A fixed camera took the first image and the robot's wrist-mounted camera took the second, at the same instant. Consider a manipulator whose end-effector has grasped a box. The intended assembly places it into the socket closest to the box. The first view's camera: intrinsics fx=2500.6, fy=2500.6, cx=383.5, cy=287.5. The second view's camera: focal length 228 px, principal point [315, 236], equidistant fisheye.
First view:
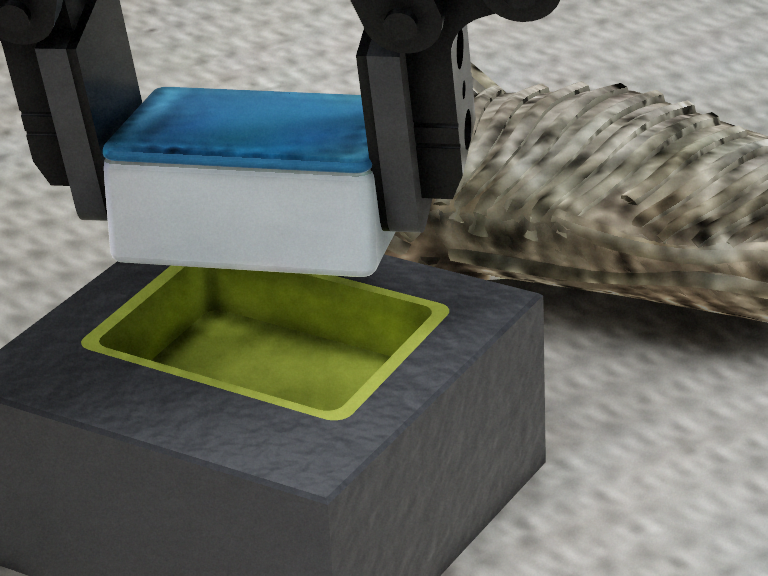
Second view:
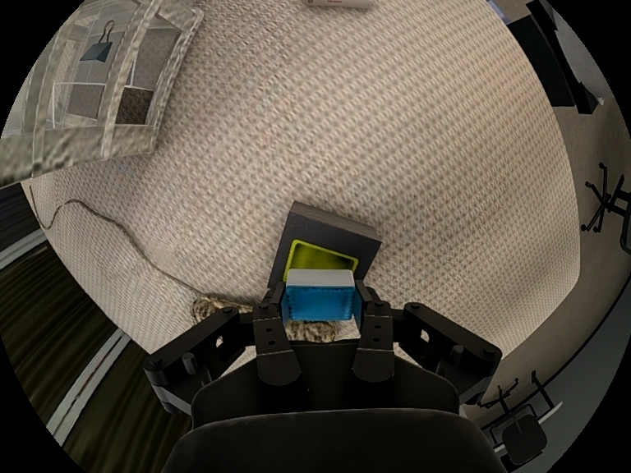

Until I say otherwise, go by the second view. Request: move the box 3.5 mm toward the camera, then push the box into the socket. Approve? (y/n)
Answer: No. Tilt the box's back end 7° toward the camera, pivoting on its leading end. Twist it 17° clockwise, as seen from its back end. Then make that move, and push it straight in.
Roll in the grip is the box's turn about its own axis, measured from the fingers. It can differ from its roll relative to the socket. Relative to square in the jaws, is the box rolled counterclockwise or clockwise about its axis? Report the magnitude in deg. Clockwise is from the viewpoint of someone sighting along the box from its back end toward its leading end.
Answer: Clockwise, 2°
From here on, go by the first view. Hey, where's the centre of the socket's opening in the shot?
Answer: [266, 326]
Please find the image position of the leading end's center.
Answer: [263, 235]
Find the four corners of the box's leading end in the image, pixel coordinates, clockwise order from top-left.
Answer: [164, 194], [418, 208], [371, 280], [101, 264]
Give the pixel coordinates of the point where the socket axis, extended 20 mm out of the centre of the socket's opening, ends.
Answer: [258, 220]
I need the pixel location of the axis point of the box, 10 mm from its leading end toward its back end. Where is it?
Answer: [260, 178]
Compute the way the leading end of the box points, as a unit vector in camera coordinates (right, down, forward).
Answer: [0.04, 0.92, 0.38]
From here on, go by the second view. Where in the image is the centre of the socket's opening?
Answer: [319, 271]
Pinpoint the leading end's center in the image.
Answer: [320, 286]
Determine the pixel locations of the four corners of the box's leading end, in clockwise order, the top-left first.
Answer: [288, 267], [353, 268], [348, 301], [290, 300]
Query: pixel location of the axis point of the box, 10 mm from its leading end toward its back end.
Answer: [320, 295]
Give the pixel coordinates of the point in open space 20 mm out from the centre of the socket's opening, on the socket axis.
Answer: [319, 285]
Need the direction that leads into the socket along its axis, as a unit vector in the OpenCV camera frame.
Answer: [0.01, -0.38, 0.93]
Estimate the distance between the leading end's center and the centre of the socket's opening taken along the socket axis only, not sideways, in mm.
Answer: 15.4 mm
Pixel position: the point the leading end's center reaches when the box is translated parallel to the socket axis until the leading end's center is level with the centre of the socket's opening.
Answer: [320, 275]
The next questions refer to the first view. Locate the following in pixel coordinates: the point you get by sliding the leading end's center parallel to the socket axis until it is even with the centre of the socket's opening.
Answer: [269, 315]
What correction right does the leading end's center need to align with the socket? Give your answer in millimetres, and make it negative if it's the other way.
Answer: -0.6
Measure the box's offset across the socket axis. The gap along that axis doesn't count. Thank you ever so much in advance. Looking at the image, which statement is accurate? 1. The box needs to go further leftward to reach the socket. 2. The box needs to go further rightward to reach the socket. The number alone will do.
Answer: 1
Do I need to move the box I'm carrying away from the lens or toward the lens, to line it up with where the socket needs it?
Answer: I need to move it toward the lens.
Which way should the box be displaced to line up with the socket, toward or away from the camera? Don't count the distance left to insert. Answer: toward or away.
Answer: toward
